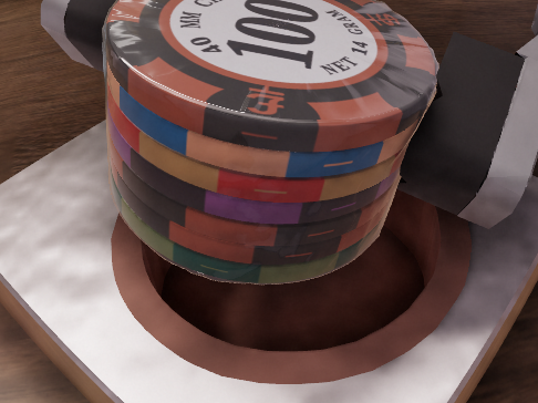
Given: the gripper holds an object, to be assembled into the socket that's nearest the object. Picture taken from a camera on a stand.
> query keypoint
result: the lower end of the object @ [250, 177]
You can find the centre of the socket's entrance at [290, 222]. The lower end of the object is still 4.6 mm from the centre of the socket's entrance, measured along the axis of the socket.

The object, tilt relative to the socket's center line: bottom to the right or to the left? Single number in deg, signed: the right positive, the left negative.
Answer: -11

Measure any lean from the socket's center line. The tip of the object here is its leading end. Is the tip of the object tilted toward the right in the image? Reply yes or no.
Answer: no

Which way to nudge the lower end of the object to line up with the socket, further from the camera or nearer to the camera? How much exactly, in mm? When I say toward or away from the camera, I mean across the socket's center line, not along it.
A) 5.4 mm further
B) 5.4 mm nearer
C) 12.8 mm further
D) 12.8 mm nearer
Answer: B

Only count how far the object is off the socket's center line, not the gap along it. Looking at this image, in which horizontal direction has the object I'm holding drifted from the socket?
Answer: To the left.

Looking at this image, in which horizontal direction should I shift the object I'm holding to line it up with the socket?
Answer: To the right.

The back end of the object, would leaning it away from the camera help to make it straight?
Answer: Yes

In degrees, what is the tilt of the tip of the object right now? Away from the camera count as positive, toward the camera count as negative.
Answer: +2°
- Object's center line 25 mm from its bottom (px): [276, 22]
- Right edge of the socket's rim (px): [437, 211]
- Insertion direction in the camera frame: [0.01, 0.77, 0.64]
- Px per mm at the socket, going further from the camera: 4.8
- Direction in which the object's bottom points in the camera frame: [-0.18, 0.74, 0.64]
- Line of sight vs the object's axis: 49 degrees
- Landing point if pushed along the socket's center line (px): [252, 200]
